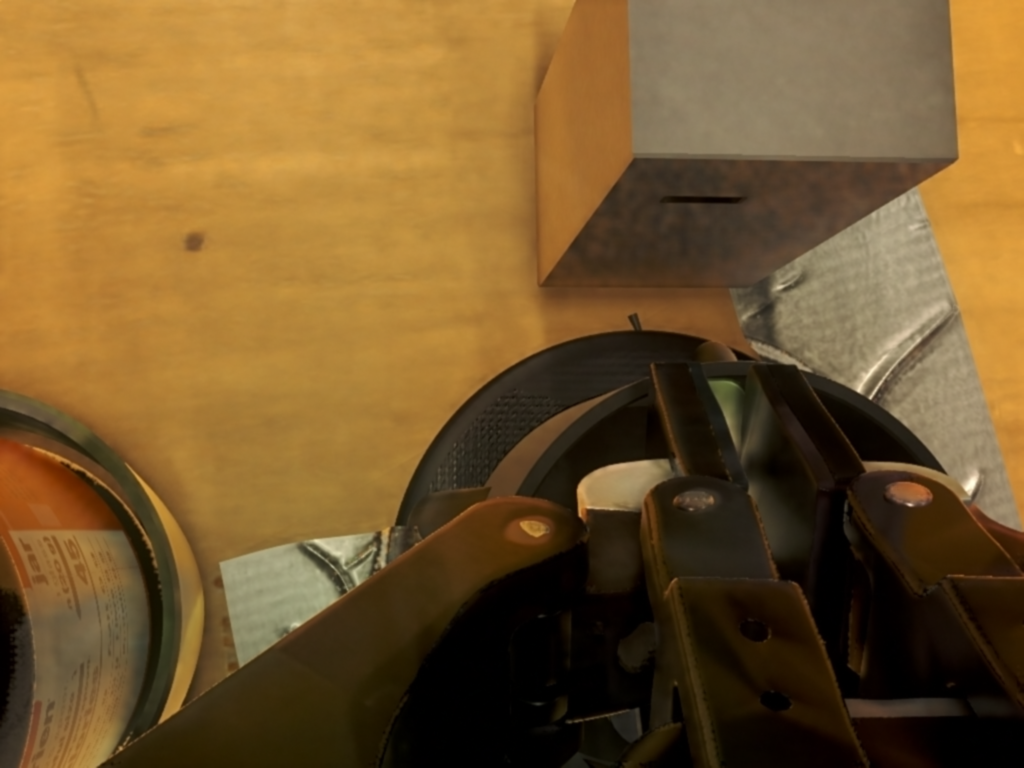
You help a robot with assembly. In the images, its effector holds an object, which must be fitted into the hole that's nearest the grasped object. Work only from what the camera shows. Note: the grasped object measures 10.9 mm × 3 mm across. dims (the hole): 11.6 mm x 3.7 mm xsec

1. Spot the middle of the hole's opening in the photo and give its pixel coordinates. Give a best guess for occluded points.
(703, 199)
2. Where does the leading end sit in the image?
(712, 378)
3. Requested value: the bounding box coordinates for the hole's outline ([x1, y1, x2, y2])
[663, 196, 743, 203]
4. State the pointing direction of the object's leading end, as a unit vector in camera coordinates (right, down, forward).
[-0.01, -0.99, 0.10]
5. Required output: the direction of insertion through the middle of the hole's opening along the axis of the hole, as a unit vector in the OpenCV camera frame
[-0.02, -0.99, 0.11]
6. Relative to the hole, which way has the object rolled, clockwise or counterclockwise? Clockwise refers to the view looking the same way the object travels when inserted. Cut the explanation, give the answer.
counterclockwise
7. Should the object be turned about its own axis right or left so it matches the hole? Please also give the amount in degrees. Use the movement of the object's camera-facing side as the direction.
right, 14°
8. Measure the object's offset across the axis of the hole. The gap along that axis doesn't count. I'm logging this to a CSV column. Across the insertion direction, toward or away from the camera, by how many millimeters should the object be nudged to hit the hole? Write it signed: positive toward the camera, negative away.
-3.4
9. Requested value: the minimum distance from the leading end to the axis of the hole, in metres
0.0035 m
